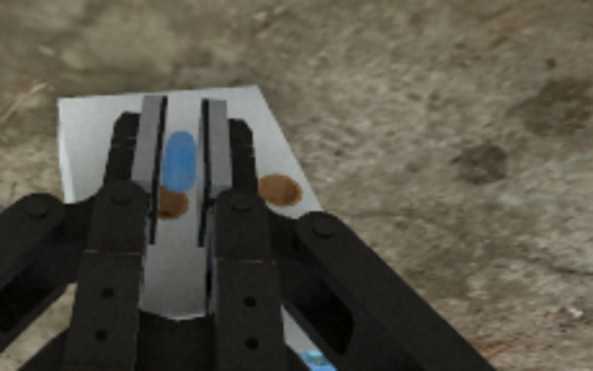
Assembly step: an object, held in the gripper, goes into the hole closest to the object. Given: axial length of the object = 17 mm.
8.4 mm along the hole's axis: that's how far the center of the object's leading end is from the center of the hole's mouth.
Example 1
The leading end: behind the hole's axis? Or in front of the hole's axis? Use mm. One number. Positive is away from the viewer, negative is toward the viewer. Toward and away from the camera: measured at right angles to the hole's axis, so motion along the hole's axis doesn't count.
2
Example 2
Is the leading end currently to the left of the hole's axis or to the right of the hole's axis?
right
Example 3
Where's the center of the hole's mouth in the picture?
x=164, y=201
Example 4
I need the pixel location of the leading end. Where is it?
x=177, y=179
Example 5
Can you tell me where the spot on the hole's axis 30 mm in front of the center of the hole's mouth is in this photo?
x=173, y=127
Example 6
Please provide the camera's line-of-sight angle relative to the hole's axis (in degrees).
44
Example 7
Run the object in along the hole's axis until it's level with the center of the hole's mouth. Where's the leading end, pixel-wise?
x=175, y=198
